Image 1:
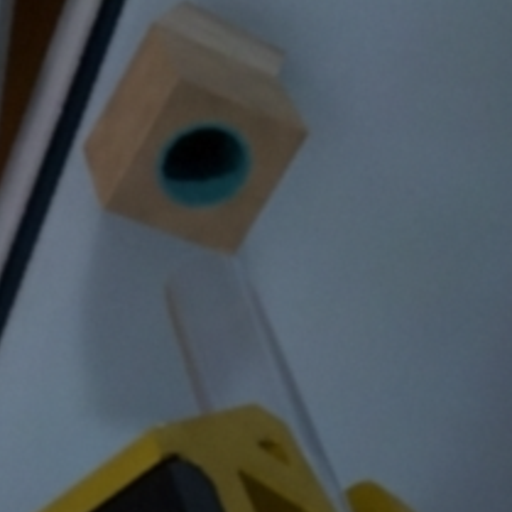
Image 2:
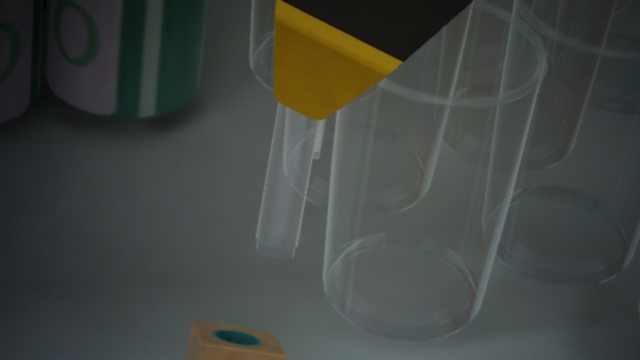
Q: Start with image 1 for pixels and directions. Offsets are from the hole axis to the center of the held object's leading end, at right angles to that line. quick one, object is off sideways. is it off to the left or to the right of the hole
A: to the left
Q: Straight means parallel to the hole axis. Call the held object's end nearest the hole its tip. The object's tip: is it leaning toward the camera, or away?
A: away
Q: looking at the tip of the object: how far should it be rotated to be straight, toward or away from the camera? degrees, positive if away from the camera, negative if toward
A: -4°
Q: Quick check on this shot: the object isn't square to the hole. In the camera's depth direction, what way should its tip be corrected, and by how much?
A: Toward the camera, 4°
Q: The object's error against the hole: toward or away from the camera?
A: Away
